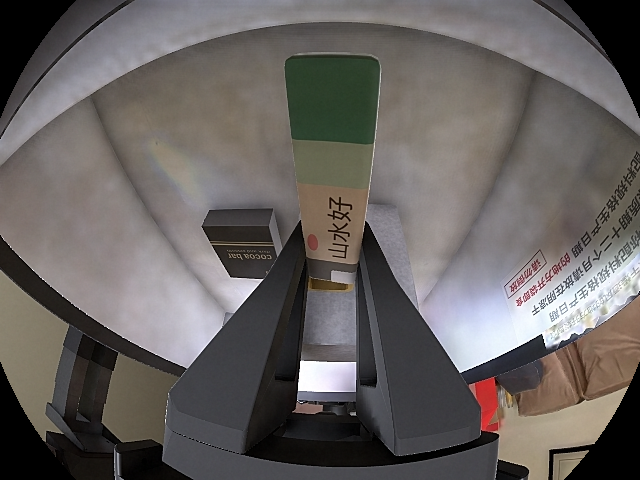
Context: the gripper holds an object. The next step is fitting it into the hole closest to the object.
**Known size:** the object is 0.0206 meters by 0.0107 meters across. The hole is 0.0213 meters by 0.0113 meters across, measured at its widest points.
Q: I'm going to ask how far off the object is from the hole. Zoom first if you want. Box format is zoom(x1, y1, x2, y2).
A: zoom(220, 130, 460, 370)
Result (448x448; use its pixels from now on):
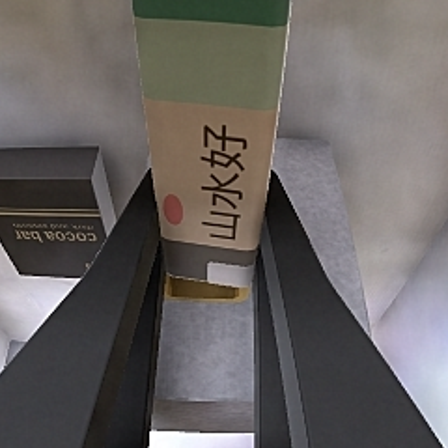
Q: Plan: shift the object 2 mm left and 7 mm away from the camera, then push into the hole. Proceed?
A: Not yet. Twist the object 9° counterclockwise, as seen from its back end. Then make that move, and push it straight in.
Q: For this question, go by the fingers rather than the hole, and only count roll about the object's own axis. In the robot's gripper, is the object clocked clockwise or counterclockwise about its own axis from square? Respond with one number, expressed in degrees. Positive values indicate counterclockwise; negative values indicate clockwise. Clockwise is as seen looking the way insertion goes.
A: -8
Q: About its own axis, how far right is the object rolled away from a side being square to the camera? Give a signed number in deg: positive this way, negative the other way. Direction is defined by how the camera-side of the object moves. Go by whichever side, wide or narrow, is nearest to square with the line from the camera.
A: -9
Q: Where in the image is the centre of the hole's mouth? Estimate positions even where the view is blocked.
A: [203, 280]
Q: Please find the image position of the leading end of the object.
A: [210, 268]
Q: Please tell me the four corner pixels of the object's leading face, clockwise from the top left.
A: [174, 246], [254, 257], [249, 291], [165, 279]
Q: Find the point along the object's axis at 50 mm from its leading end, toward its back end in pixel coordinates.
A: [213, 86]
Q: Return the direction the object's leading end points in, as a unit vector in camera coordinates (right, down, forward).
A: [0.03, 0.65, 0.76]
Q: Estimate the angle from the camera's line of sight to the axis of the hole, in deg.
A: 30°
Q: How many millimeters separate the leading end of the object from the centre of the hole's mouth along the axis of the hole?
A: 17 mm
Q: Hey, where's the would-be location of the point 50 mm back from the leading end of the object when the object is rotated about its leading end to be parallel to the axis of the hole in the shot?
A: [214, 87]
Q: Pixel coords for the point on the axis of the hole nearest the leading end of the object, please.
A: [203, 244]
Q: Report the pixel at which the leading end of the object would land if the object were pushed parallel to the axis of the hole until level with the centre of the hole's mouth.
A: [209, 302]
